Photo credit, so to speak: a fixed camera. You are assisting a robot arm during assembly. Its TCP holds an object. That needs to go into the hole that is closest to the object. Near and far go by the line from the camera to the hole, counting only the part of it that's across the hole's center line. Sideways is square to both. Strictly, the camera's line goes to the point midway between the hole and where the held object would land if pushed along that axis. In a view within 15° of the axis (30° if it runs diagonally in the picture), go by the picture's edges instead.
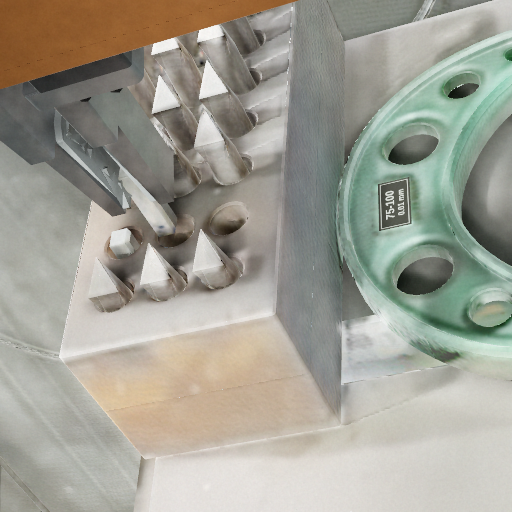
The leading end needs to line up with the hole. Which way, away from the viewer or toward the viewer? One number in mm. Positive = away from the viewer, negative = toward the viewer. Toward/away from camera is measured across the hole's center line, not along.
-2

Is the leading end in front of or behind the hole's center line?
Behind

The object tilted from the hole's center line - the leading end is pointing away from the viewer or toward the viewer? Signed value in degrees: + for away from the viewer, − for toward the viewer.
+2

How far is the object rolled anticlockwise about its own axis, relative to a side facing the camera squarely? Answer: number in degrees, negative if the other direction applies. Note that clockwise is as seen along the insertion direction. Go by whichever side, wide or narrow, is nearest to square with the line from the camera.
-30

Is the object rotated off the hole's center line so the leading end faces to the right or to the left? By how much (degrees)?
Right, 2°

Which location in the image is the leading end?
(169, 227)

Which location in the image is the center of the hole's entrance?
(175, 230)

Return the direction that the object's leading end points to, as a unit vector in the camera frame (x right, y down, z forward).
[0.37, 0.60, 0.71]

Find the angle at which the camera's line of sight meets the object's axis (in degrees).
48°

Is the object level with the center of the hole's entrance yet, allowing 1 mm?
Yes

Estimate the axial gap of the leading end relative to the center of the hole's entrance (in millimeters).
0 mm

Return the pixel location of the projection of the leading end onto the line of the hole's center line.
(174, 230)

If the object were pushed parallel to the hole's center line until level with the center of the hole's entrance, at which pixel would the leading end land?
(169, 227)
